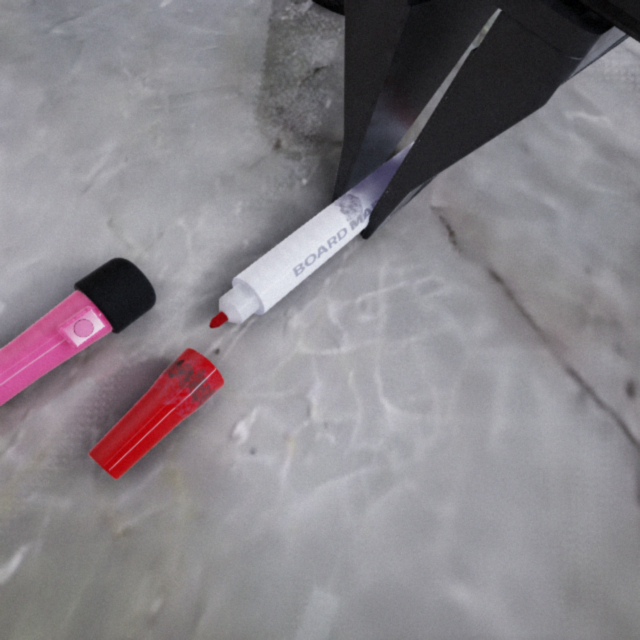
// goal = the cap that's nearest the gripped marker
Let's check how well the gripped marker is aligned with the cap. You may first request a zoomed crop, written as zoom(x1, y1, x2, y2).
zoom(110, 230, 300, 420)
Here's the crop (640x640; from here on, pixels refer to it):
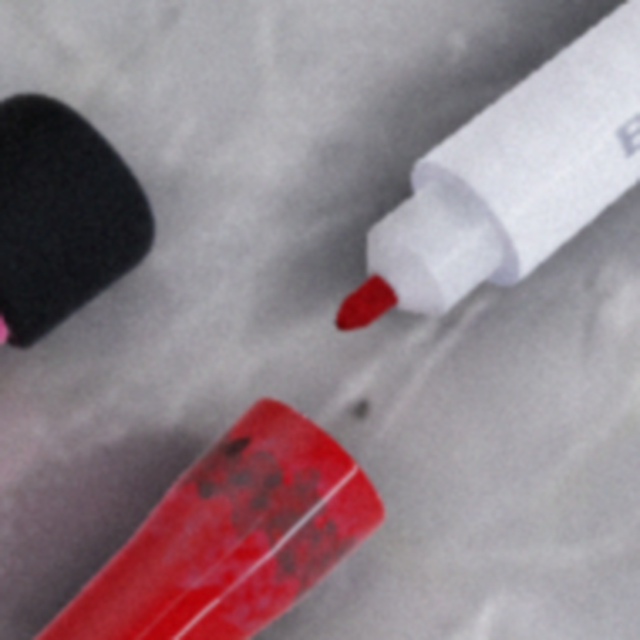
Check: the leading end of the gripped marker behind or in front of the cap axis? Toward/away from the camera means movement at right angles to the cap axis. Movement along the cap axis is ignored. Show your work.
Leading end at (336, 328), cap at (322, 460)
Gap along the axis ≈ 10.0 mm
Pushed straight in, it lands at (249, 408)
Its miss has a component of 13.7 px away from the viewer
Scale that way ≈ 3.27 px/mm
Offset = 13.7 / 3.27 = 4.2 mm
So: Behind
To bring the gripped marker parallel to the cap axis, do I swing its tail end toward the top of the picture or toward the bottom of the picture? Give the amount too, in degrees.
Up, 4°
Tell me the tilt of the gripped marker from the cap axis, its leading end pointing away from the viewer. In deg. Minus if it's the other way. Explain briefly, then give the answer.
Leading end at (336, 328)
30 mm back along its center line: (580, 132)
If it were straight, that would be at (563, 120)
The difference has a component of 5.1 px toward the viewer
At about 5.32 px/mm, that's 5.1 / 5.32 = 1.0 mm
Its tail end leans asin(1.0 / 30) = 2° that way, so its leading end points away from the viewer
So: 2
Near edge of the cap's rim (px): (339, 446)
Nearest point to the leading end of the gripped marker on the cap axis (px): (408, 376)
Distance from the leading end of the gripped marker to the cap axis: 8.2 mm
